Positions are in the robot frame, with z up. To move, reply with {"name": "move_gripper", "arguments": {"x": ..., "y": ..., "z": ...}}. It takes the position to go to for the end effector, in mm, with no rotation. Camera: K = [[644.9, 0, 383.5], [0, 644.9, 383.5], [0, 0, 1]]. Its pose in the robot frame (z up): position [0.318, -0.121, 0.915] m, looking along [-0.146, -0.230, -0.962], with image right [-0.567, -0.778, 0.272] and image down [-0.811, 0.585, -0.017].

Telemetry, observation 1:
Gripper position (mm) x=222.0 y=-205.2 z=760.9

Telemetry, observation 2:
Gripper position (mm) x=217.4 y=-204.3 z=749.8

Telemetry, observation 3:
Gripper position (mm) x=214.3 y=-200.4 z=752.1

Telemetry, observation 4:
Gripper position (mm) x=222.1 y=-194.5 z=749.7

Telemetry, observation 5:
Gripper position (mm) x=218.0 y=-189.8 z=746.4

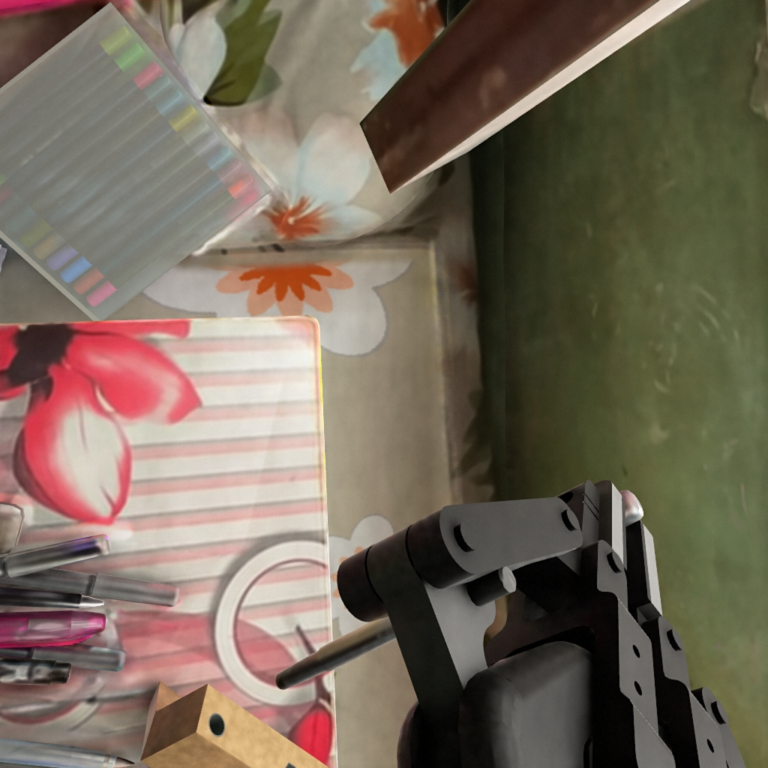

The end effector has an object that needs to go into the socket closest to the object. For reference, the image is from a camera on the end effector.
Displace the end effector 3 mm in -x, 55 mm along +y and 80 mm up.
{"name": "move_gripper", "arguments": {"x": 215.0, "y": -134.8, "z": 826.4}}
